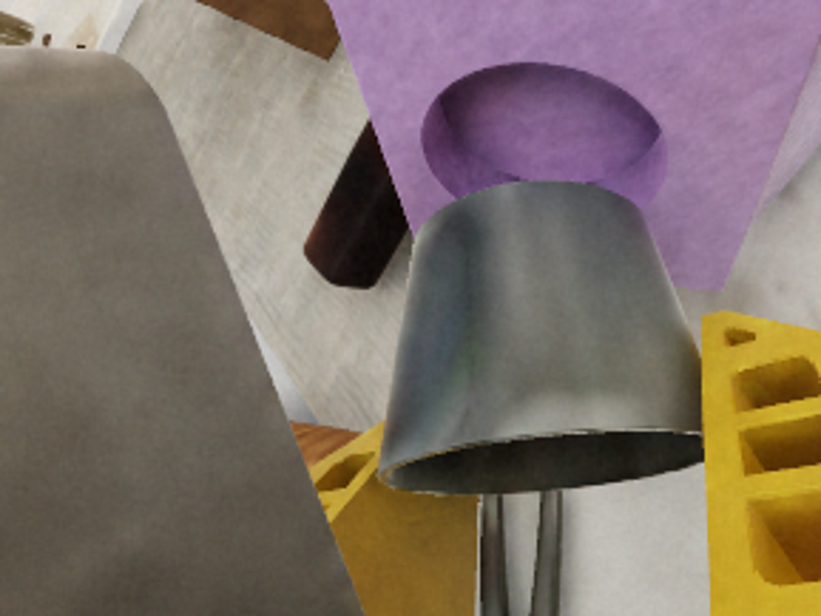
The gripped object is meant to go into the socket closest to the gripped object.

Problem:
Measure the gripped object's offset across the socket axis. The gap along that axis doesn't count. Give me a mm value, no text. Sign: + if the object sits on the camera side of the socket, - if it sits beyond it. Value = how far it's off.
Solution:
-7
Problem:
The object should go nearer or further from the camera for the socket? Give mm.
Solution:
Nearer, 7 mm.
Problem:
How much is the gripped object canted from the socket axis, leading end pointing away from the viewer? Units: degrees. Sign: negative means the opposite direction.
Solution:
-4
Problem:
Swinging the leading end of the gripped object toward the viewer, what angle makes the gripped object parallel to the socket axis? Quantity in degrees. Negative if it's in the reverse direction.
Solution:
-4
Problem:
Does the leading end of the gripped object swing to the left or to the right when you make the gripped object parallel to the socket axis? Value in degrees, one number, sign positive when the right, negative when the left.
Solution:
14
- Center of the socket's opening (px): (540, 160)
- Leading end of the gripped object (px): (530, 241)
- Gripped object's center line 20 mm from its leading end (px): (540, 330)
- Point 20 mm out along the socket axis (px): (528, 231)
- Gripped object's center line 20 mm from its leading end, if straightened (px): (516, 326)
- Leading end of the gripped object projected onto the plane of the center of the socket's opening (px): (540, 180)
